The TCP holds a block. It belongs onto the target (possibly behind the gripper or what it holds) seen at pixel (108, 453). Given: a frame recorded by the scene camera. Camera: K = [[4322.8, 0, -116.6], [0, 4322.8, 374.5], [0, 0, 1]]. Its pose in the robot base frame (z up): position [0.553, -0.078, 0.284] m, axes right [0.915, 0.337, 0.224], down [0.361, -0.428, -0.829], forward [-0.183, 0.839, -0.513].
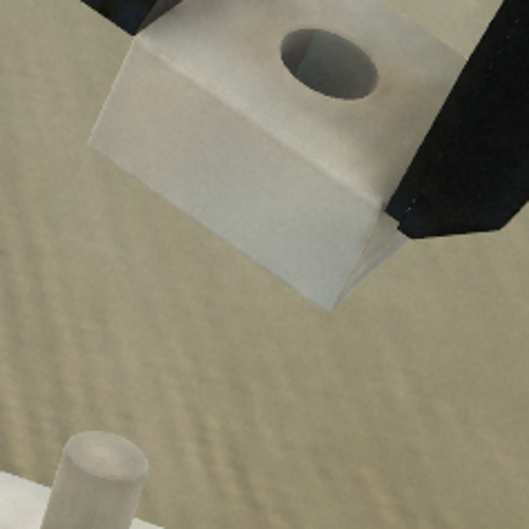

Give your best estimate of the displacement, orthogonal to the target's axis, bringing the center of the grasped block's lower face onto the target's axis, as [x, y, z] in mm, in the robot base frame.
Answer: [-7.3, -3.8, 0.0]
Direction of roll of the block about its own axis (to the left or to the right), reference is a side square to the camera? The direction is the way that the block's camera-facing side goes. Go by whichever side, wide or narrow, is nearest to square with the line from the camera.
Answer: Left
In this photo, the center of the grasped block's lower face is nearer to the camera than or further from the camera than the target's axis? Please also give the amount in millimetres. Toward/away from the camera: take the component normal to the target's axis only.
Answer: Further, 2.7 mm
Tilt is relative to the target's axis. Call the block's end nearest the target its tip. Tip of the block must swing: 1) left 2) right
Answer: 2
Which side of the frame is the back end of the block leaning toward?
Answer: Right
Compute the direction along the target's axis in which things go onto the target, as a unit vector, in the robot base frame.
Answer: [0.00, 0.00, -1.00]
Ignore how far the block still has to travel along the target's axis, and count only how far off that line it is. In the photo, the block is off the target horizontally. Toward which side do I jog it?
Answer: The left side
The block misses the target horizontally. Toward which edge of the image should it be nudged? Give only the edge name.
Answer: left
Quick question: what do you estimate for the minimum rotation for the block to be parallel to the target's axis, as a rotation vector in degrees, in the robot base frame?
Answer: [-9, -8, 0]
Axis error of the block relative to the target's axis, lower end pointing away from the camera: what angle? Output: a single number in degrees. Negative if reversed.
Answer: 10
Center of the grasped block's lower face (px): (274, 171)
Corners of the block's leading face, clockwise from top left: (82, 146), (225, 34), (460, 195), (327, 317)
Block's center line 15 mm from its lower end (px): (328, 62)
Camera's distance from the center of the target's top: 45.6 cm
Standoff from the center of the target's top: 36.1 mm
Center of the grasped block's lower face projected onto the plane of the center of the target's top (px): (182, 462)
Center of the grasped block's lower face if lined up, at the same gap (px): (197, 160)
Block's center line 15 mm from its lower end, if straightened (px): (315, 43)
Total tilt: 12°
